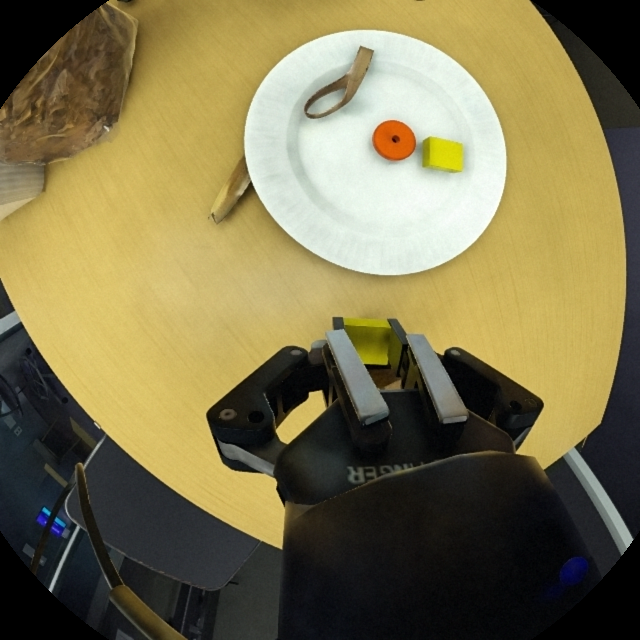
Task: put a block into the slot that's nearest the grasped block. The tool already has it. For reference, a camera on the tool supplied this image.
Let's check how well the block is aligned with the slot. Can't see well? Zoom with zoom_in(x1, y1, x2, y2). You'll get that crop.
zoom_in(310, 280, 430, 400)
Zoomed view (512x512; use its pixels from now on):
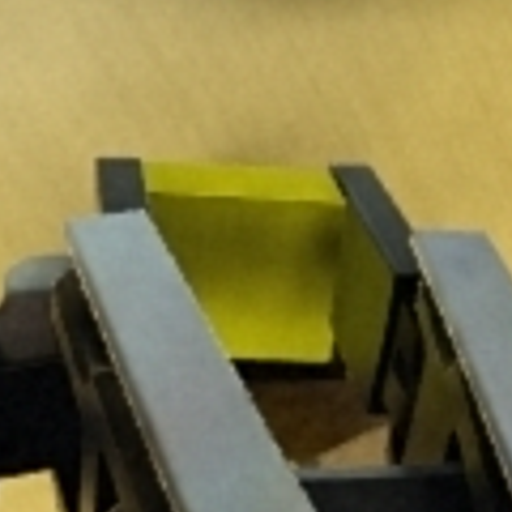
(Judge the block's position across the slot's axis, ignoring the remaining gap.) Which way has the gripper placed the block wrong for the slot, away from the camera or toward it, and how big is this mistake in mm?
Toward the camera, 4.1 mm.
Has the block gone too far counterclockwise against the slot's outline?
No
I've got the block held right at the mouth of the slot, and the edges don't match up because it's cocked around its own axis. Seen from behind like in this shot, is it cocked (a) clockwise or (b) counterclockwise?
a
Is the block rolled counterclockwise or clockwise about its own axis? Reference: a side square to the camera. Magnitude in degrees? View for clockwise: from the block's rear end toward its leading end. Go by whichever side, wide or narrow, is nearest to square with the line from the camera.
6° counterclockwise
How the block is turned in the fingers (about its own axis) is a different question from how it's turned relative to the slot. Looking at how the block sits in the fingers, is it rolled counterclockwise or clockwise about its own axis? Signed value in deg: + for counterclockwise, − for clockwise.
-6
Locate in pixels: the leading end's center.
x=226, y=338
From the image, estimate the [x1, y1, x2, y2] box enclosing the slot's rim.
[159, 333, 373, 383]
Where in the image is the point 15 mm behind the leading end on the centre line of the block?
x=234, y=253
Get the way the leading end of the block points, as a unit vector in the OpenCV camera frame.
[-0.02, 0.92, 0.39]
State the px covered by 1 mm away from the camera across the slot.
3.3
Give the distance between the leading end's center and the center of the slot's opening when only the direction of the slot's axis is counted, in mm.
5.4
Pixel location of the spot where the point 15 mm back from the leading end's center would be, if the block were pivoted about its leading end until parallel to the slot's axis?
x=234, y=254
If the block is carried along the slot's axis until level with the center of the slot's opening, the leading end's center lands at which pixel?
x=222, y=367
